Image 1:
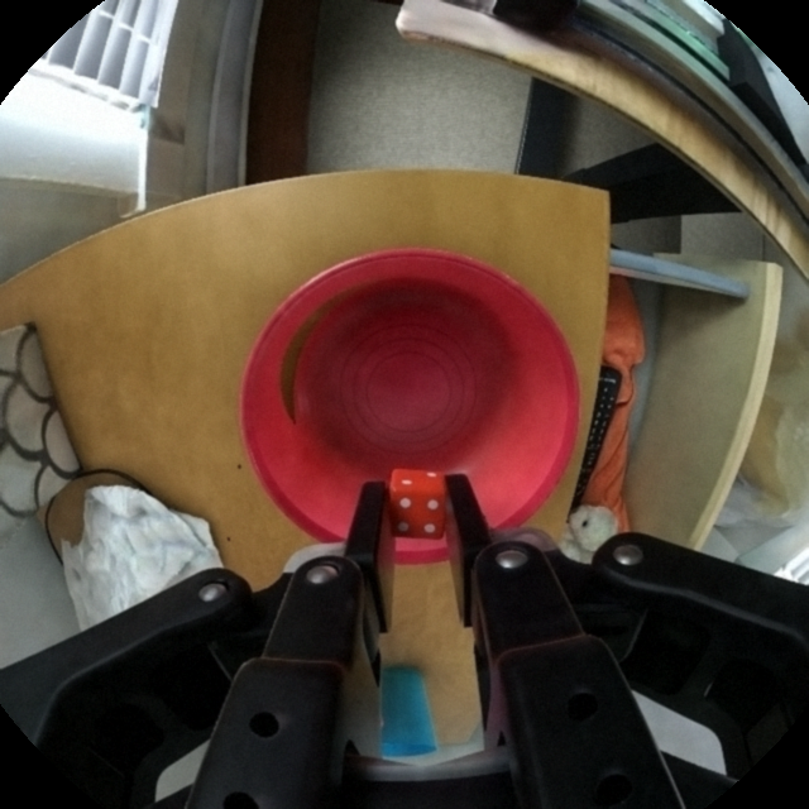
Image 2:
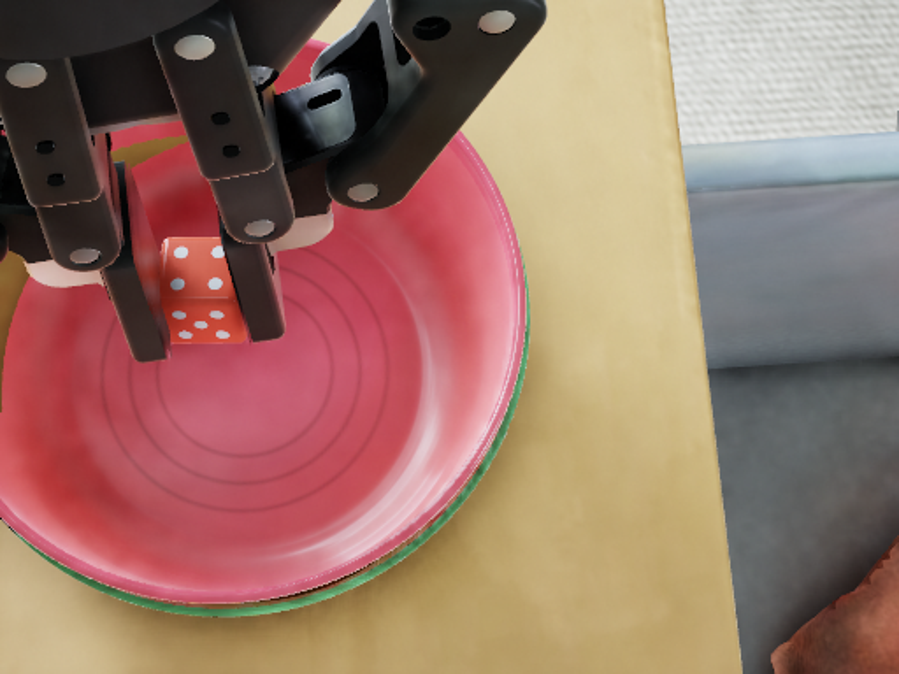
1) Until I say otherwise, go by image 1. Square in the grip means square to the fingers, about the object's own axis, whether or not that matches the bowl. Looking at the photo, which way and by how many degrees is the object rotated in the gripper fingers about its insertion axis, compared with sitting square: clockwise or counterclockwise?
clockwise, 10°
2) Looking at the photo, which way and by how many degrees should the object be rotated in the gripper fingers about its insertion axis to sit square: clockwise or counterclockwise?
counterclockwise, 10°
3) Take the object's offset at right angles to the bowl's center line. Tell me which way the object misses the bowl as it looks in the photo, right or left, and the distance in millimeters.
Left, 1 millimeter
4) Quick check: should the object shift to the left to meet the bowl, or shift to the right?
It should shift to the right.
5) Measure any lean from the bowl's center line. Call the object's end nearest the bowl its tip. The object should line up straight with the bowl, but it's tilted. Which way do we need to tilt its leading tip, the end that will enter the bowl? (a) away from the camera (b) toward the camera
b
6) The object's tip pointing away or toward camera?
away
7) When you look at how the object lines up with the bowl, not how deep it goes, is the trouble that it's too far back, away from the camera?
Yes
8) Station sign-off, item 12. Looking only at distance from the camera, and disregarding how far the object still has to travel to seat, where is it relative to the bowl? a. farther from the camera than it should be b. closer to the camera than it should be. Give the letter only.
a
